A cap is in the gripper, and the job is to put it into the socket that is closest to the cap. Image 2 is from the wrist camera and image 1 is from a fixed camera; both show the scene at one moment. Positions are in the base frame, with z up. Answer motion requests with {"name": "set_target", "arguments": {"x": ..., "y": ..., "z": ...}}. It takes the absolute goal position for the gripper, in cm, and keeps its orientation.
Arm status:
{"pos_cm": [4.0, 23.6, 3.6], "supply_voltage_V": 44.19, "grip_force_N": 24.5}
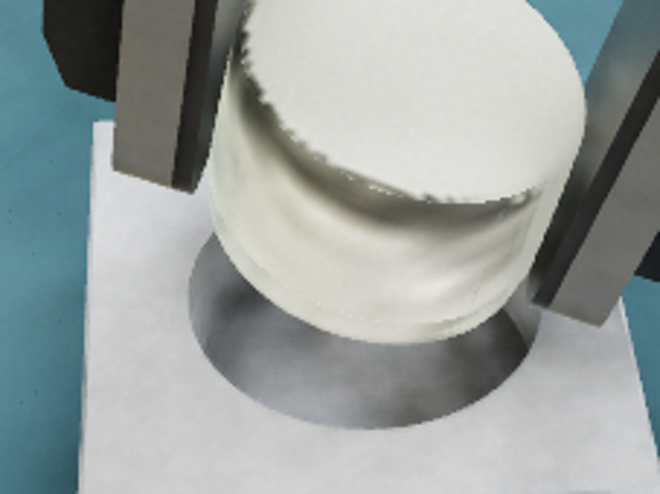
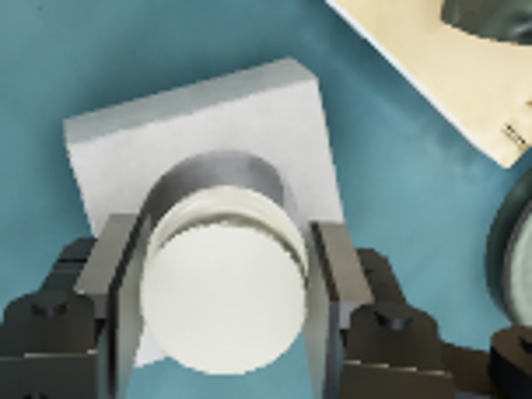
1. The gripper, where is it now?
[4.0, 23.6, 3.6]
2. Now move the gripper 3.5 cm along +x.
{"name": "set_target", "arguments": {"x": 7.5, "y": 23.6, "z": 3.6}}
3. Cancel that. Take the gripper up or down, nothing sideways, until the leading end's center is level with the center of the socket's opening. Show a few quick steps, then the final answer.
Now at [4.0, 23.6, 3.6]
Move by [0.0, 0.0, -0.6]
x: 4.0 + 0.0 = 4.0
y: 23.6 + 0.0 = 23.6
z: 3.6 - 0.6 = 3.0
Answer: {"name": "set_target", "arguments": {"x": 4.0, "y": 23.6, "z": 3.0}}
